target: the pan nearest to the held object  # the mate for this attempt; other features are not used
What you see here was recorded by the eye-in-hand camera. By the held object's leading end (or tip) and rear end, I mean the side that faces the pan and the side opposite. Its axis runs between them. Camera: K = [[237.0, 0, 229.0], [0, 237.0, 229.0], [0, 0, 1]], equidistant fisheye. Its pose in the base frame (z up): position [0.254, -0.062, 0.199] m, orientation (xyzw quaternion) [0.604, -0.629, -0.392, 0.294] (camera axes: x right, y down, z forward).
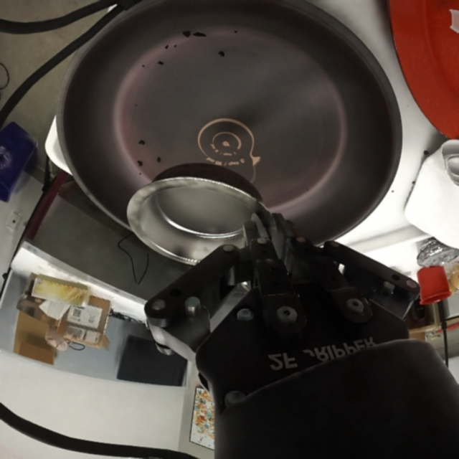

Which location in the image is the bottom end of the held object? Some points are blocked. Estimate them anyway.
(205, 205)
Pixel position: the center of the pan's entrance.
(218, 183)
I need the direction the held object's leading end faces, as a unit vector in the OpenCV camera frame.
[0.10, -0.82, 0.57]
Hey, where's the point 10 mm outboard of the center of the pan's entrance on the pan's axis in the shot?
(217, 192)
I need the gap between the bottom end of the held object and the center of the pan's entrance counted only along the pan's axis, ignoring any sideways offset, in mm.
35.1 mm
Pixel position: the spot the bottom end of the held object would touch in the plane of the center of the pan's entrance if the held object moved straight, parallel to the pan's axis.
(212, 171)
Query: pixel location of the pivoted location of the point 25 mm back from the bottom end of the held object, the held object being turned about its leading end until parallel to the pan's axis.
(199, 234)
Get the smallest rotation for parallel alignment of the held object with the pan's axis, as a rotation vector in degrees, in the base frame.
[-1, -3, 0]
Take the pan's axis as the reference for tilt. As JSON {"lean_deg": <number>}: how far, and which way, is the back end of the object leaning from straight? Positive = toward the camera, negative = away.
{"lean_deg": 3.1}
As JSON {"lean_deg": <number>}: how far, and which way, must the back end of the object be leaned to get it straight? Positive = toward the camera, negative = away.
{"lean_deg": -3.1}
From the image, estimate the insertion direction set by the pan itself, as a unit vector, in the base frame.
[0.00, 0.00, -1.00]
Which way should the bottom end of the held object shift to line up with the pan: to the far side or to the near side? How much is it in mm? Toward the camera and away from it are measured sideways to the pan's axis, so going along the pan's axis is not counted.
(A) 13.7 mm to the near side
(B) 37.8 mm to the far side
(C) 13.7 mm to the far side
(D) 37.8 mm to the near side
C
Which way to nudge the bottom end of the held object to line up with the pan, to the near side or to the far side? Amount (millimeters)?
Far side, 13.7 mm
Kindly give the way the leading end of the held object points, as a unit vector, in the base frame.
[-0.05, 0.01, -1.00]
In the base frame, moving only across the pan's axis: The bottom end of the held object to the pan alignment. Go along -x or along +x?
-x
